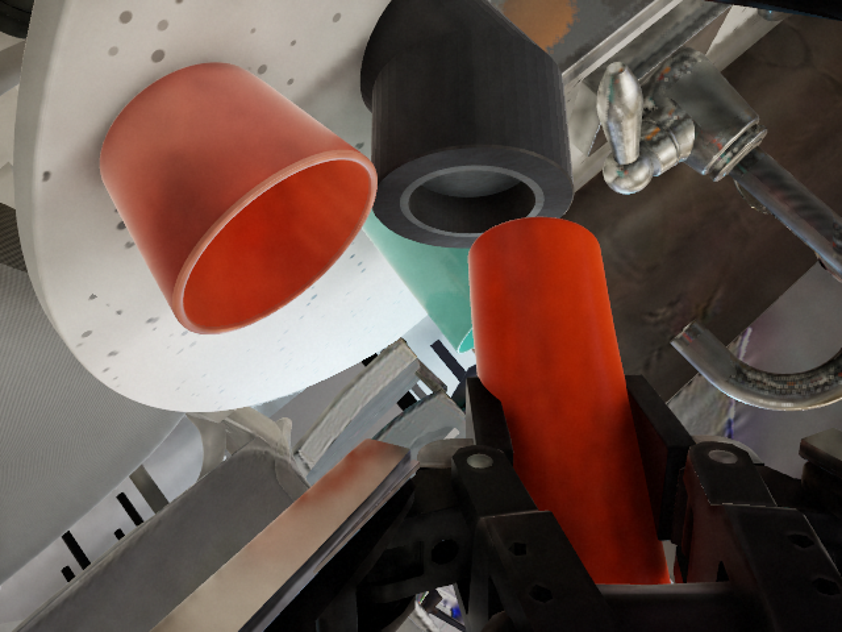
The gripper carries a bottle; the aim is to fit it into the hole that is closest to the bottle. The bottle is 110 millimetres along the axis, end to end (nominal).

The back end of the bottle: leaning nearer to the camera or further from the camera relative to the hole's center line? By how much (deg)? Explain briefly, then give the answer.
If it were straight, the bottle would be seen about 65° from end-on
It's seen about 57° from end-on
Its back end leans 65 - 57 = 8° nearer to the camera, so its leading end points further from the camera
Final answer: nearer, 8°

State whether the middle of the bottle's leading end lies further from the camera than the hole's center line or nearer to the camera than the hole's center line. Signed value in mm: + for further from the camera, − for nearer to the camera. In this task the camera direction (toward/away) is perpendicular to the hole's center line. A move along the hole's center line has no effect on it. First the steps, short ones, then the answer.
Leading end at (532, 252), hole at (471, 204)
Gap along the axis ≈ 19.0 mm
Pushed straight in, it lands at (528, 189)
Its miss has a component of 11.1 px nearer to the camera
Scale that way ≈ 1.81 px/mm
Offset = 11.1 / 1.81 = 6.1 mm
Final answer: -6.1
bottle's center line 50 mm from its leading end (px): (546, 435)
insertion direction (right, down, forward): [-0.01, -0.94, 0.35]
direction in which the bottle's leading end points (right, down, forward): [0.01, -0.88, 0.47]
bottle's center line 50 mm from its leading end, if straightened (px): (546, 442)
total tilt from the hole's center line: 8°
